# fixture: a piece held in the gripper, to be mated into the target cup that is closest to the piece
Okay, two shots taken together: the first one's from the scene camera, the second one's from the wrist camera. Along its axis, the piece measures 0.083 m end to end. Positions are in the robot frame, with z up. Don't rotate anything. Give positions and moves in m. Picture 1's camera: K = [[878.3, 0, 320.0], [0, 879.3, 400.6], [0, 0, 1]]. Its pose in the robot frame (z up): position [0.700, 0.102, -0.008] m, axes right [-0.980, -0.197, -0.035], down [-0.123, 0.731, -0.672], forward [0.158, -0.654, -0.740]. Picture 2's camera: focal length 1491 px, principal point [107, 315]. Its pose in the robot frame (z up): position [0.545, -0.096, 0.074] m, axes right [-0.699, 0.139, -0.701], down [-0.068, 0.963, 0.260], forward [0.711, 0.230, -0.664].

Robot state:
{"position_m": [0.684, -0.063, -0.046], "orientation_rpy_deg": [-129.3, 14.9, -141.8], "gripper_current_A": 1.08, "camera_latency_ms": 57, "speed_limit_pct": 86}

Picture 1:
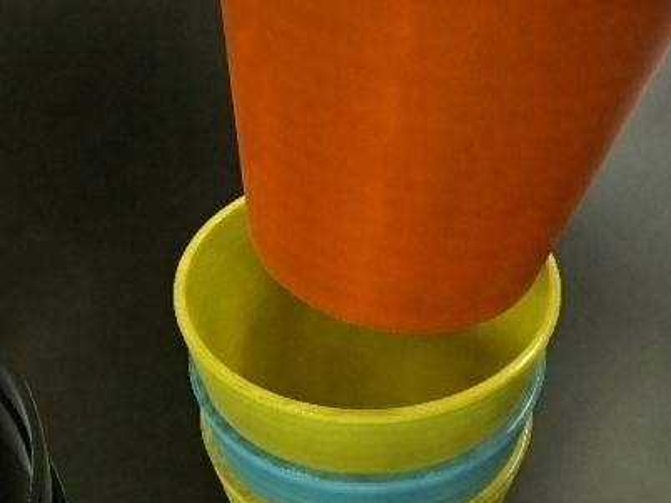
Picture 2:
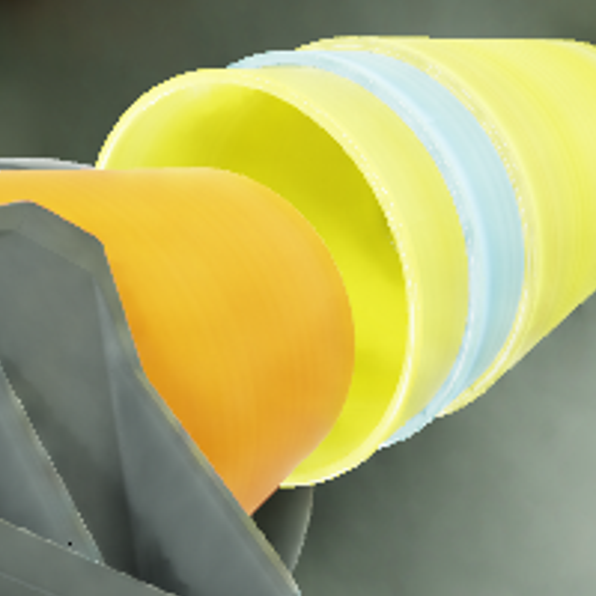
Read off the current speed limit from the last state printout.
86%
